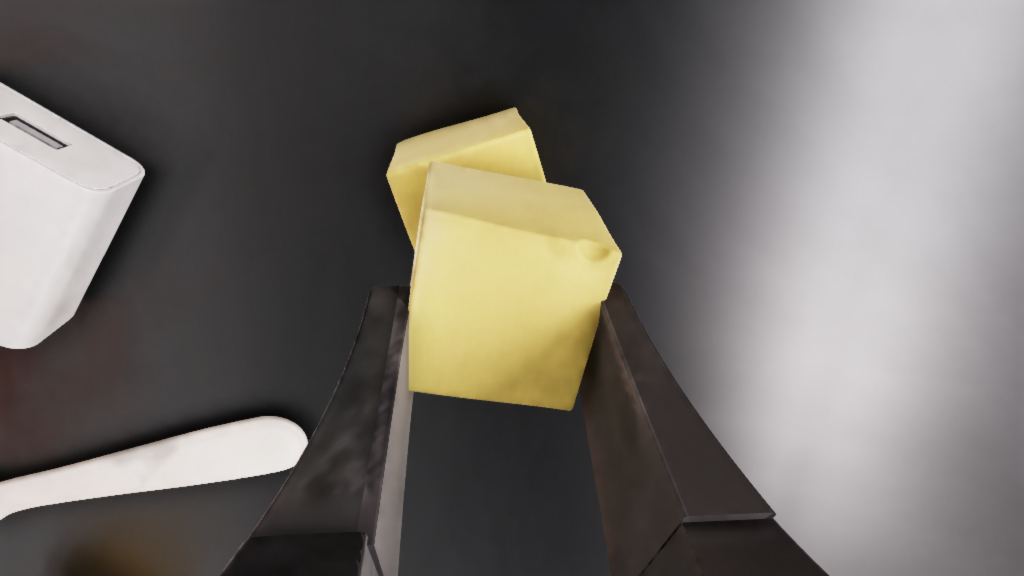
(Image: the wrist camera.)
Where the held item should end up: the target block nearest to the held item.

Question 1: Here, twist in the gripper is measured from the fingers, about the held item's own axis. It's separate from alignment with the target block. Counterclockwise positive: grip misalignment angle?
-10°

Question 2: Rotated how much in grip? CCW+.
-10°

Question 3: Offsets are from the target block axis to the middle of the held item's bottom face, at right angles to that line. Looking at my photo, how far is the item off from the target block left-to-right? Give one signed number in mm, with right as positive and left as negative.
+2.3 mm

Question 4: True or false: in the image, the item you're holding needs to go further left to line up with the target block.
True

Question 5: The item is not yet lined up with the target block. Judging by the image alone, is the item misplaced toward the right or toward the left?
Toward the right

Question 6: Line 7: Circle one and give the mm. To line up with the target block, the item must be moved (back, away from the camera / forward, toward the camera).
Forward, toward the camera, 4.2 mm

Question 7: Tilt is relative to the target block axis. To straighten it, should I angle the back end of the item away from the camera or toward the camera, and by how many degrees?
Toward the camera, 3 degrees

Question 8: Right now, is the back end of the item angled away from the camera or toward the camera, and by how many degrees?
Away from the camera, 3 degrees

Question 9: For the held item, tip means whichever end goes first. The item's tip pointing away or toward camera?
toward

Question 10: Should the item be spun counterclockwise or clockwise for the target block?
Counterclockwise

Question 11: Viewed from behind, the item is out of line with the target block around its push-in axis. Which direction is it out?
Clockwise

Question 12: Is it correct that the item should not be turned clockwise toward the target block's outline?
Yes
